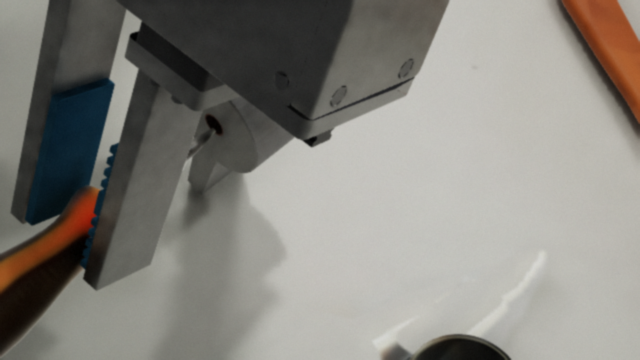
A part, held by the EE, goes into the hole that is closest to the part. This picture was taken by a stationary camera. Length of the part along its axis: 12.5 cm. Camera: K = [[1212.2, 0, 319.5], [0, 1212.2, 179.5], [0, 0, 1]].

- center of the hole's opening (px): (214, 124)
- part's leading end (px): (213, 129)
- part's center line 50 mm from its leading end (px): (95, 224)
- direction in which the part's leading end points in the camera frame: [0.67, -0.59, 0.45]

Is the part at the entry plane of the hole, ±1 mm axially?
yes
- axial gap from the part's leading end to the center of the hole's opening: 0.6 mm
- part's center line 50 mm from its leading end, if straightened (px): (93, 220)
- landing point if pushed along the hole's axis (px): (215, 128)

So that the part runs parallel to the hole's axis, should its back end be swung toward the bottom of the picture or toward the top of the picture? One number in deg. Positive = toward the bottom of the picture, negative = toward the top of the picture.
-1

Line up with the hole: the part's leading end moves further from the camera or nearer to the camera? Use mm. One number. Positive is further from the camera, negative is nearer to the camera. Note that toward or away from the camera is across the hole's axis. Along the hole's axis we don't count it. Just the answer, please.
-1.3

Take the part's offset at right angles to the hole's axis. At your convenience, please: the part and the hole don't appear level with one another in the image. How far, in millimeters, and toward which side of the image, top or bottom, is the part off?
Toward the bottom, 1.3 mm

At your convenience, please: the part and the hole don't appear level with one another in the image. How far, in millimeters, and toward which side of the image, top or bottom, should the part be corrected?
Toward the top, 1.3 mm
